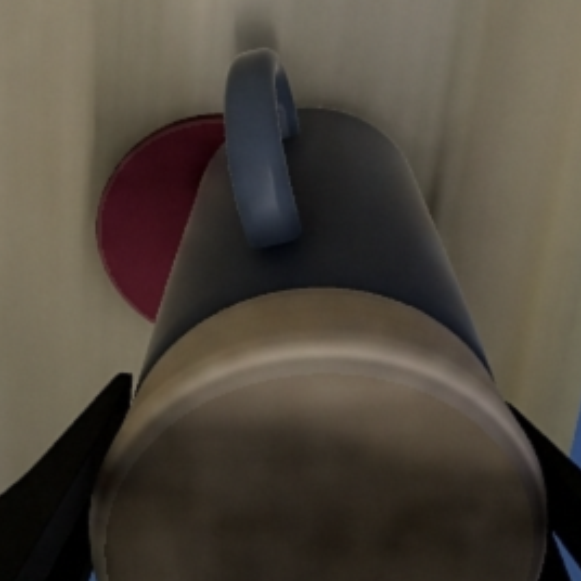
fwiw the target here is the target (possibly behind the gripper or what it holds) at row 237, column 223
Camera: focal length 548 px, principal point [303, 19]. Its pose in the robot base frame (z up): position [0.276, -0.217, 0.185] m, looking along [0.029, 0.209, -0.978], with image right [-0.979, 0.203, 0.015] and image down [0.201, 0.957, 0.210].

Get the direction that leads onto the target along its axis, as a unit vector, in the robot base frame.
[0.00, 0.00, -1.00]

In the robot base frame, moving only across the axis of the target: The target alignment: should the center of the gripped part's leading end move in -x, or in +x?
+x

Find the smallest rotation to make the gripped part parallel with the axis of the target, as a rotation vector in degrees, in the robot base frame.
[0, 0, 0]

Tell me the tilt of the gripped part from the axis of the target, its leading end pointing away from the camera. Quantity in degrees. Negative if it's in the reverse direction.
0.0

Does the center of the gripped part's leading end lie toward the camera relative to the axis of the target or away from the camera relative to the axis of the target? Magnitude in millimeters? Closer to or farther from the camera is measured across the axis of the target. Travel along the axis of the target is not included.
Toward, 14.3 mm

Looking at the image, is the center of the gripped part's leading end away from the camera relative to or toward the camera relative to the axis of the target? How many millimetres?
Toward, 14.3 mm
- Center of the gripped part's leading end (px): [308, 211]
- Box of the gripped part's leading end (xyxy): [198, 105, 418, 308]
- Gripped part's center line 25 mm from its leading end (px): [309, 255]
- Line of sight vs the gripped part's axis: 31.5°
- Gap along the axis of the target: 1.8 mm
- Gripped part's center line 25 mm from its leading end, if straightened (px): [309, 255]
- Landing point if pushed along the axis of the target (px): [307, 208]
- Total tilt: 0.1°
